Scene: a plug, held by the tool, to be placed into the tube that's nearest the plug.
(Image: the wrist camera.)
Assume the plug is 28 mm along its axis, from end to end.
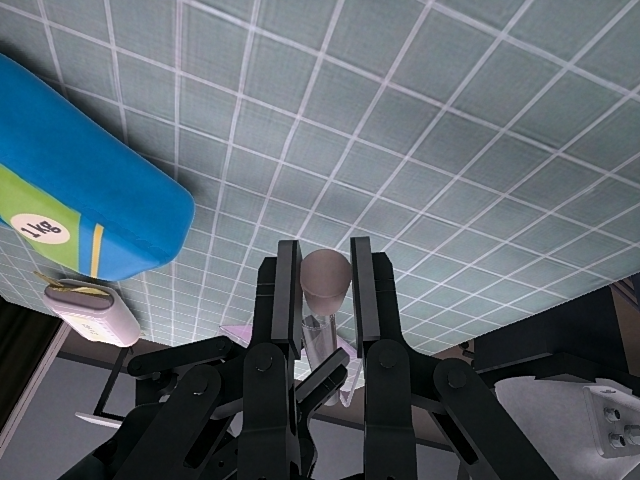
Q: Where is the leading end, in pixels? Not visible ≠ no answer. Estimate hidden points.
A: [324, 298]
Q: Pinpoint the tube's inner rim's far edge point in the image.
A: [312, 293]
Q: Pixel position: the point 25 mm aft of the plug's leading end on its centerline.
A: [325, 274]
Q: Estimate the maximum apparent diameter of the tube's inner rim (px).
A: 36 px
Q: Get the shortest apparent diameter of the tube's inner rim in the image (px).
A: 33 px
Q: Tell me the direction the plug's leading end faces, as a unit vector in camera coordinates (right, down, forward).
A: [0.00, 0.48, 0.88]
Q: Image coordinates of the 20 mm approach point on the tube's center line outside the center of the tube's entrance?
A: [311, 291]
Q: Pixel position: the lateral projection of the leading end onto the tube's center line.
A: [311, 291]
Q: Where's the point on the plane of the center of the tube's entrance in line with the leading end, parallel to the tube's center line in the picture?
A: [326, 316]
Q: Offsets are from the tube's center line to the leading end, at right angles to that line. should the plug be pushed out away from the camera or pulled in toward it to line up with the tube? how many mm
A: pushed out away from the camera, 4 mm
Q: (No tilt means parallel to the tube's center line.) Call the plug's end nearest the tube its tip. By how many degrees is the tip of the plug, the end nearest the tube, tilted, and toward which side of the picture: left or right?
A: 3° to the left
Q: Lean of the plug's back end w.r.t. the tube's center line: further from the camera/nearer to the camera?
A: Nearer
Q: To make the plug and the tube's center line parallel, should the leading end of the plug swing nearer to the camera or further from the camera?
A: Nearer
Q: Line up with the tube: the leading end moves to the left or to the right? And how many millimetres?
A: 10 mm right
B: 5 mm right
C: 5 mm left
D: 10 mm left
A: C
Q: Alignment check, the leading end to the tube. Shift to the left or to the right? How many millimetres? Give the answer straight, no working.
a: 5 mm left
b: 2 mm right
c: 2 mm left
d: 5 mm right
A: a
